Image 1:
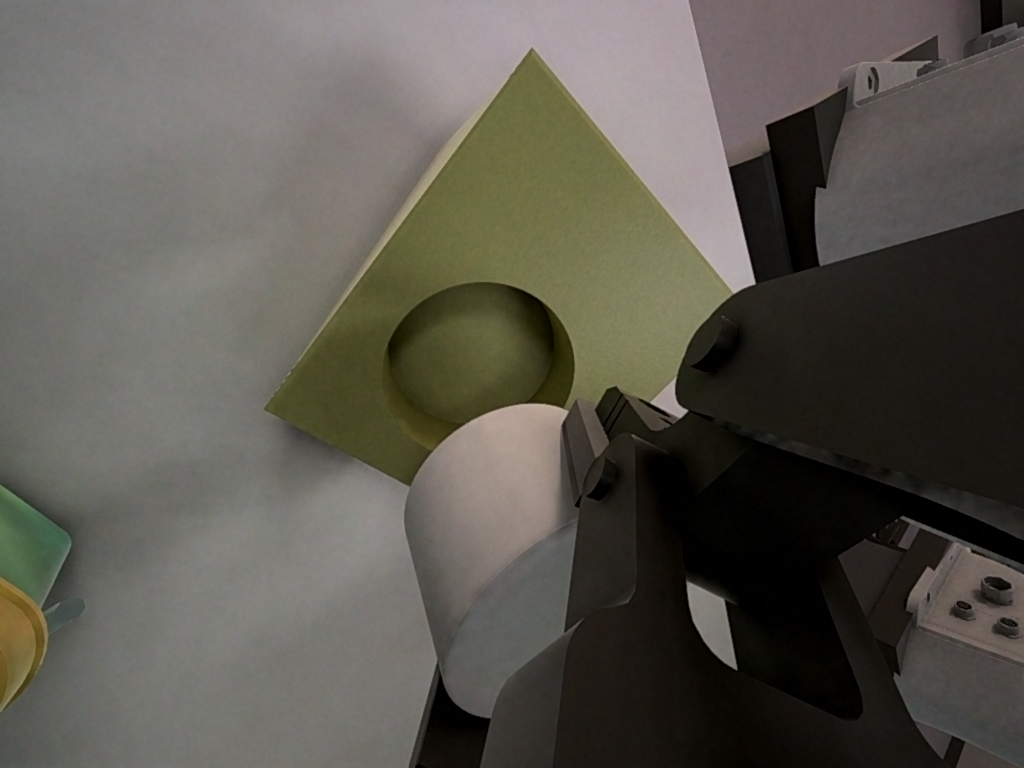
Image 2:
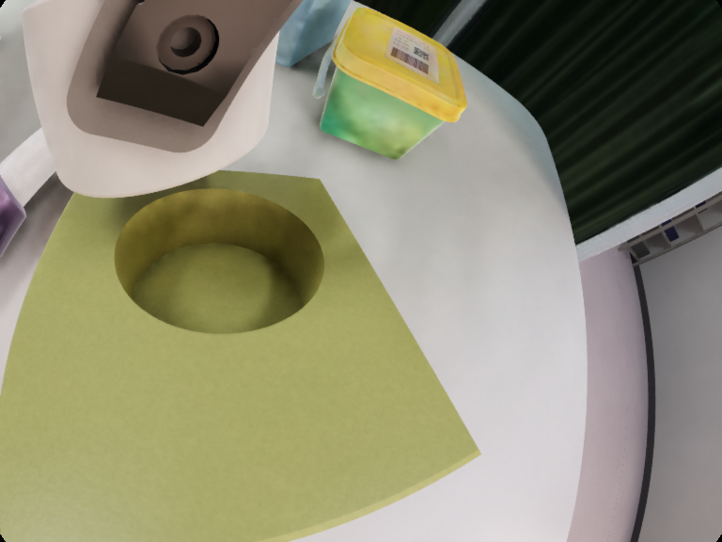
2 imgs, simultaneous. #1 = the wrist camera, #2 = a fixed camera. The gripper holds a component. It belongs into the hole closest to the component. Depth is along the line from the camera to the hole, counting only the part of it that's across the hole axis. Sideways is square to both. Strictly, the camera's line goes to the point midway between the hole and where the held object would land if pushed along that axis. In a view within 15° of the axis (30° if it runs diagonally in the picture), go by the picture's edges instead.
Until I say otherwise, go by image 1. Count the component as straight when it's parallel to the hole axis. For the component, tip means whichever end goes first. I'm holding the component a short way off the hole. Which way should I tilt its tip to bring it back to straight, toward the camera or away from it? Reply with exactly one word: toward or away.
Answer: away

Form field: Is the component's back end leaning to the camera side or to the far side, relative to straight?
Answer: The back end leans 4° to the far side.

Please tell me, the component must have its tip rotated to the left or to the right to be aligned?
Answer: To the right.

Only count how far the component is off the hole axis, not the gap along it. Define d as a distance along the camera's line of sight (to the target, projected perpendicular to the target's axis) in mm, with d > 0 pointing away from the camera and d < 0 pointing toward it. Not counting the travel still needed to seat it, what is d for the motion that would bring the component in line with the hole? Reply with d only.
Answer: -23
